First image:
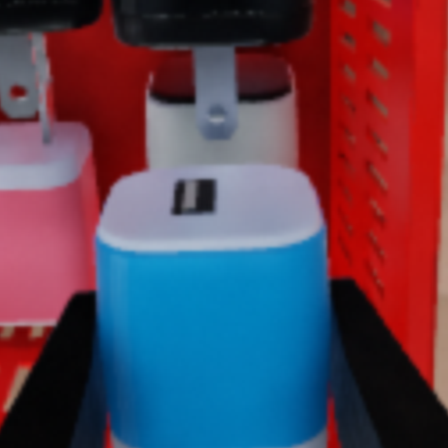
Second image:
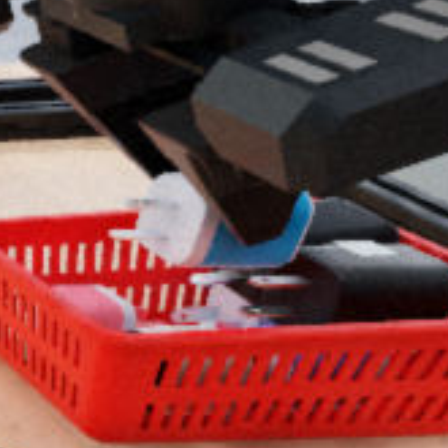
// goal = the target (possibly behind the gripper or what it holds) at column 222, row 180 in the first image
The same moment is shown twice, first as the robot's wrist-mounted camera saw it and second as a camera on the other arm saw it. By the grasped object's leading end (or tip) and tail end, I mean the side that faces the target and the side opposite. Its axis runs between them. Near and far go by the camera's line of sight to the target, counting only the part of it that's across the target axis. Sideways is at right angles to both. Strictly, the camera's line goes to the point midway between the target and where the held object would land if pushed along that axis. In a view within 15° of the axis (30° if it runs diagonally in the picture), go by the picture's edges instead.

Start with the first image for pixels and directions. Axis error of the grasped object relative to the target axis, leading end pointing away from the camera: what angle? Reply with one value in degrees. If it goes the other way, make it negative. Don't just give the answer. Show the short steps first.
Leading end at (216, 264)
30 mm back along its center line: (214, 368)
If it were straight, that would be at (210, 379)
The difference has a component of 10.7 px towards the camera
At about 6.84 px/mm, that's 10.7 / 6.84 = 1.6 mm
Its tail end leans asin(1.6 / 30) = 3° that way, so its leading end points away from the camera
Answer: 3
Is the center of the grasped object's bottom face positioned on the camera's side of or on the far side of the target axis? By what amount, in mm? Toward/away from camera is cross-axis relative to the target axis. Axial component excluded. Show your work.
The first image: leading end at (216, 264), target at (222, 180)
The second image: leading end at (206, 257), target at (185, 336)
Let g be the gap along the axis, d the offset away from the first image's camera, and s the offset to the right in the first image
s ≈ -0.3 mm
In the first image it looks 12.9 mm out along the axis: 0.4 g + 0.92 d = 12.9
In the second image it looks 30.2 mm out along the axis: 0.9 g - 0.23 d - 0.37 s = 30.2
Solving: g = 33.3 mm, d = -0.5 mm
Answer: Camera's side, 0.5 mm
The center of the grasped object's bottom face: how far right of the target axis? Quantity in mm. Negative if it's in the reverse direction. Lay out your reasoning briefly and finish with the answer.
Leading end at (216, 264), target at (222, 180)
Gap along the axis ≈ 33.4 mm
Pushed straight on, it lands at (220, 179)
Its miss has a component of 1.9 px left
Scale that way ≈ 5.34 px/mm
Offset = 1.9 / 5.34 = 0.4 mm
Answer: -0.4
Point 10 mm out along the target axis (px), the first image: (221, 203)
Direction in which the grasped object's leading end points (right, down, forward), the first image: [0.02, -0.30, 0.95]
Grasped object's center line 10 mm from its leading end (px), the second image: (215, 233)
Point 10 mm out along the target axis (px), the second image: (191, 313)
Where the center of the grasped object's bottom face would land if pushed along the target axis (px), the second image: (185, 336)
